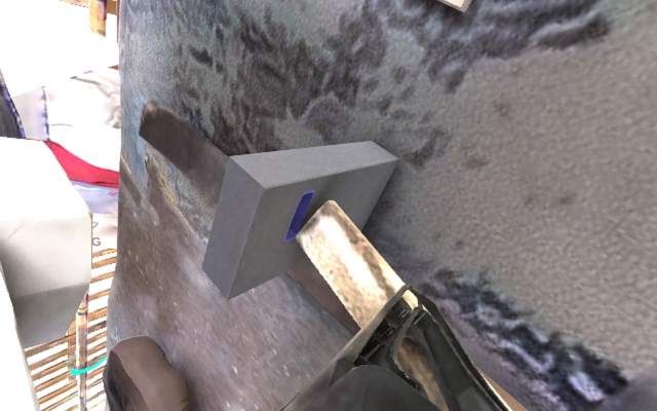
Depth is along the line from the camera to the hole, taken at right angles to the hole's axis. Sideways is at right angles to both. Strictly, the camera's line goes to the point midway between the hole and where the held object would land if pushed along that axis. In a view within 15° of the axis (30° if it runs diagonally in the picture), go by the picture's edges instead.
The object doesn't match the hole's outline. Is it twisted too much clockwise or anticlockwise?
clockwise
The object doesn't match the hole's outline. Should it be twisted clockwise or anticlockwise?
anticlockwise
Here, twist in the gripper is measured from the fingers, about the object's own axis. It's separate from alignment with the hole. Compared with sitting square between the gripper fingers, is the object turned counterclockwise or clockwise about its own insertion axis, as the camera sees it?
Clockwise
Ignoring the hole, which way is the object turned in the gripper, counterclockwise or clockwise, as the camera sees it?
It's turned clockwise in the gripper.
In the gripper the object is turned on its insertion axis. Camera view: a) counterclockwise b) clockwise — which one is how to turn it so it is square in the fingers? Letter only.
a
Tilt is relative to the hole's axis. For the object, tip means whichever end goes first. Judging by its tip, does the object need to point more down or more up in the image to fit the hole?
down
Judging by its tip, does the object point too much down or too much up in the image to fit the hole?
up
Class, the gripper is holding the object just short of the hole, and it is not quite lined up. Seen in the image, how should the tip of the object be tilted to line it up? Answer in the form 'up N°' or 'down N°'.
down 10°
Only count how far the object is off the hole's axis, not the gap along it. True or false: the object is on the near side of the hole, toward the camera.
False
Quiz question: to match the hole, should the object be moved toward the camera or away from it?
Toward it
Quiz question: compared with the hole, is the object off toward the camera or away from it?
Away from it
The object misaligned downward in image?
No
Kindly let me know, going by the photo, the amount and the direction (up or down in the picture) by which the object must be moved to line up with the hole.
Down, 3.2 mm
